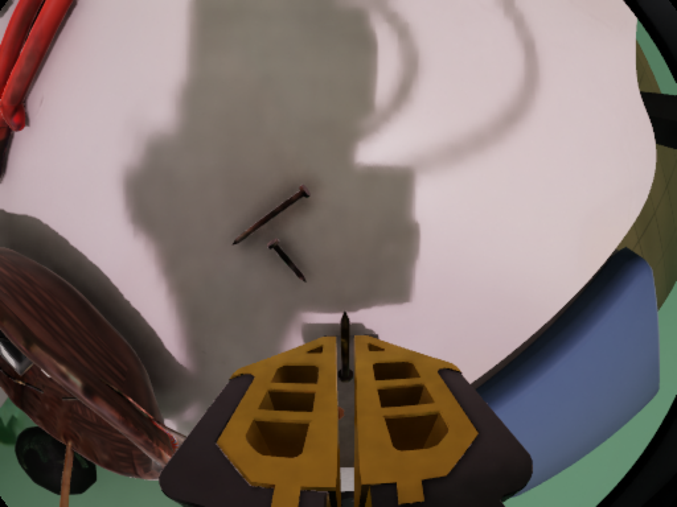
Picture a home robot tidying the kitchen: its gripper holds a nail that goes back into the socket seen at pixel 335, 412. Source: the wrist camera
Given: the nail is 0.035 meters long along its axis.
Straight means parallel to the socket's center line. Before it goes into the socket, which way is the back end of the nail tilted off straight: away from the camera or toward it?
The back end is tilted 7.1° toward the camera.

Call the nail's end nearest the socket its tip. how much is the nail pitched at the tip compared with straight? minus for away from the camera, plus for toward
-7.1°

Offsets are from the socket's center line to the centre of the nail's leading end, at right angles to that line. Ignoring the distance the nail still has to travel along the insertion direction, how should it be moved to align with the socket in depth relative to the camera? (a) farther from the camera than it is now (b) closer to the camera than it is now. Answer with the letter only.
b

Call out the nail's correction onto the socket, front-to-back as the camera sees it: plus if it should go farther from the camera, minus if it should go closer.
-3 mm

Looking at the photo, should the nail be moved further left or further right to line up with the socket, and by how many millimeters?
Further left, 4 mm

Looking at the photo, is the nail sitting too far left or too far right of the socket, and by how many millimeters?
Too far right, 4 mm
